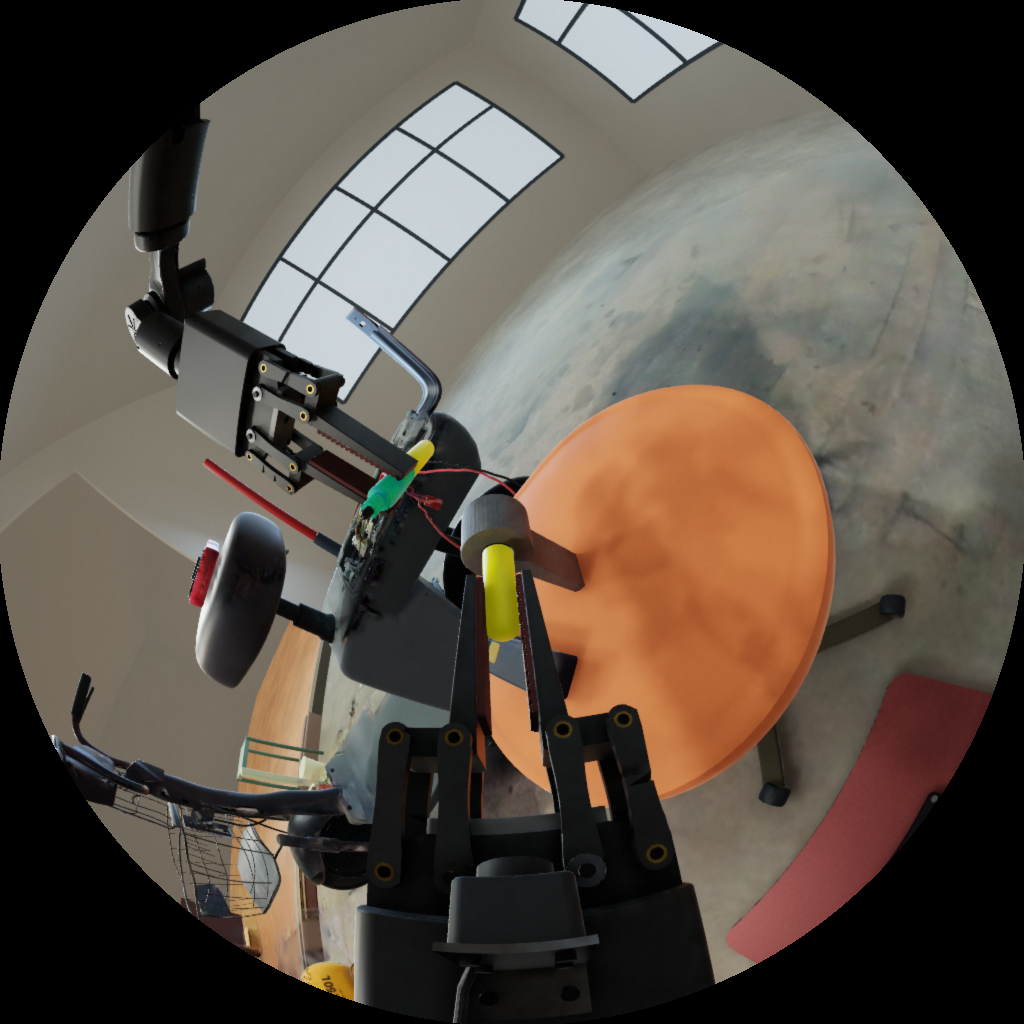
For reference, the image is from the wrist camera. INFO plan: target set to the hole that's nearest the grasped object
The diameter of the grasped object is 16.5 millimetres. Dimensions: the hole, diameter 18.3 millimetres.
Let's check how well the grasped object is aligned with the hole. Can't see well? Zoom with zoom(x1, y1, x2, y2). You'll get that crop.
zoom(400, 500, 580, 680)
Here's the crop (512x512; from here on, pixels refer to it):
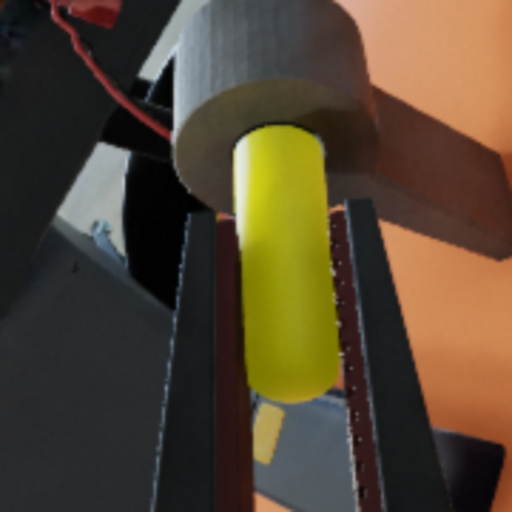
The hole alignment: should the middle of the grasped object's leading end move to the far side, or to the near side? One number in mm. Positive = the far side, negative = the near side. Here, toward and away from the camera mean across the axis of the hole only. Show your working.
Leading end at (277, 152), hole at (277, 155)
Gap along the axis ≈ 4.0 mm
Pushed straight in, it lands at (276, 137)
Its miss has a component of 18.0 px to the near side
Scale that way ≈ 3.66 px/mm
Offset = 18.0 / 3.66 = 4.9 mm
Answer: 4.9
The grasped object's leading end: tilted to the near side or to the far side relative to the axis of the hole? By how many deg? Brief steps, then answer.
Leading end at (277, 152)
30 mm back along its center line: (287, 289)
If it were straight, that would be at (287, 281)
The difference has a component of 9.3 px to the far side
At about 3.53 px/mm, that's 9.3 / 3.53 = 2.6 mm
Its back end leans asin(2.6 / 30) = 5° that way, so its leading end points to the near side
Answer: 5 degrees to the near side
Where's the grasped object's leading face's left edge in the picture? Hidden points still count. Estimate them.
(233, 155)
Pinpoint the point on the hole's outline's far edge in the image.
(279, 187)
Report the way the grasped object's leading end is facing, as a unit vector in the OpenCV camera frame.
[-0.08, -0.70, 0.71]
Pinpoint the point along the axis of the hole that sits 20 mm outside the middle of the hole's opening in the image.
(283, 235)
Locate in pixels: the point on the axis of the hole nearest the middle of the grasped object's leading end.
(278, 170)
